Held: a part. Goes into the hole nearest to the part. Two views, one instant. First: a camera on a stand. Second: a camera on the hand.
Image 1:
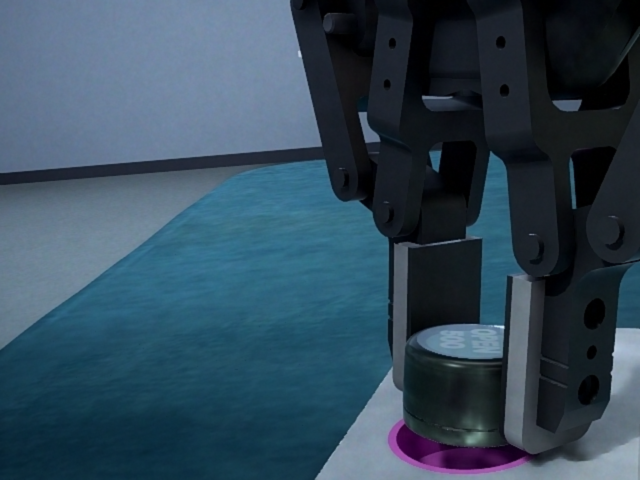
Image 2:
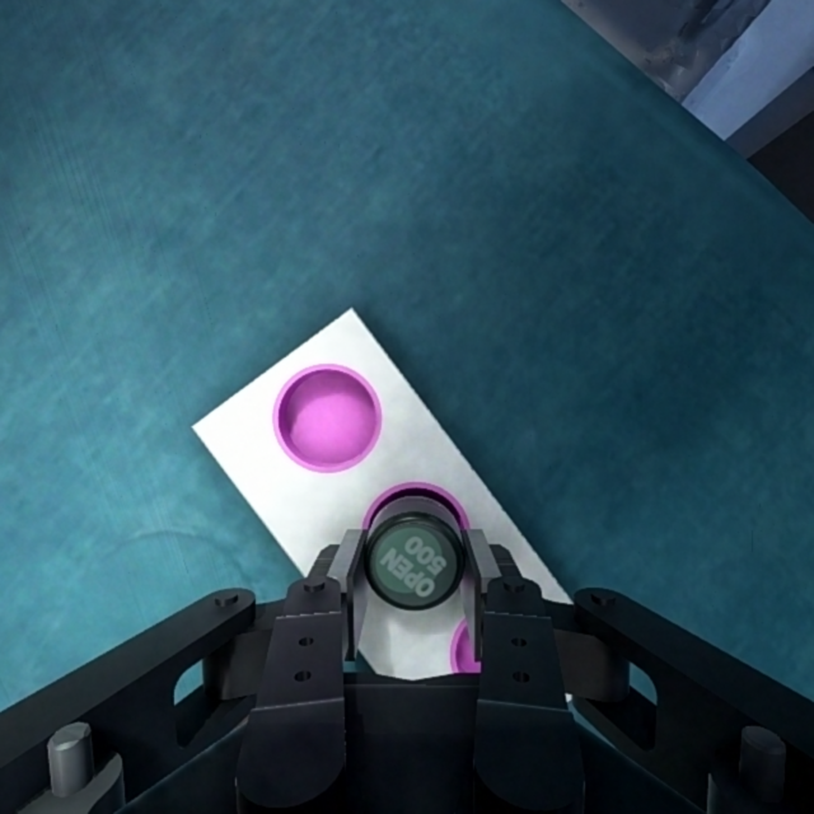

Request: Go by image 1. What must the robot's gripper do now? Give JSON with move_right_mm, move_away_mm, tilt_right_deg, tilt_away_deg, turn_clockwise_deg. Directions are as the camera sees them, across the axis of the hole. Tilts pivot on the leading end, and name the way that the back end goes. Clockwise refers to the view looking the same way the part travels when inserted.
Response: {"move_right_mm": -0.4, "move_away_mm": 0.2, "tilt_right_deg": -5, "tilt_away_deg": -2, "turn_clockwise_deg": 0}
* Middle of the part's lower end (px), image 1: [468, 420]
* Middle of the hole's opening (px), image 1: [467, 435]
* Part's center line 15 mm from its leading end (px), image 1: [470, 357]
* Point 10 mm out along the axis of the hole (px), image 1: [464, 394]
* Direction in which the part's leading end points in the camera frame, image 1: [0.00, 0.98, 0.21]
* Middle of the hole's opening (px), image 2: [415, 536]
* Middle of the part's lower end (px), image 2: [414, 540]
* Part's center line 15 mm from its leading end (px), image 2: [414, 558]
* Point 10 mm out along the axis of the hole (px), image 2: [416, 545]
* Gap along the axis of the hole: 4 mm
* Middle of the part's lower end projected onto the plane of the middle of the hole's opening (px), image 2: [414, 537]
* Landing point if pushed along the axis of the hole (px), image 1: [469, 435]
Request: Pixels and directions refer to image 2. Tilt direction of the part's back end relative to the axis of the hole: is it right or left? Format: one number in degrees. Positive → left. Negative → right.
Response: 2
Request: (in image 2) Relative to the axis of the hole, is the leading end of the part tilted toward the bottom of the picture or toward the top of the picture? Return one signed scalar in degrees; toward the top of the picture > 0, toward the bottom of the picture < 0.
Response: 5
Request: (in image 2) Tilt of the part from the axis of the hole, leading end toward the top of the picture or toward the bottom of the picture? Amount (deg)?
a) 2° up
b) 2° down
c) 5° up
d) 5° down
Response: c
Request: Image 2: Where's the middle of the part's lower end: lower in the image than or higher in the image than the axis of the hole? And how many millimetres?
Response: 0 mm
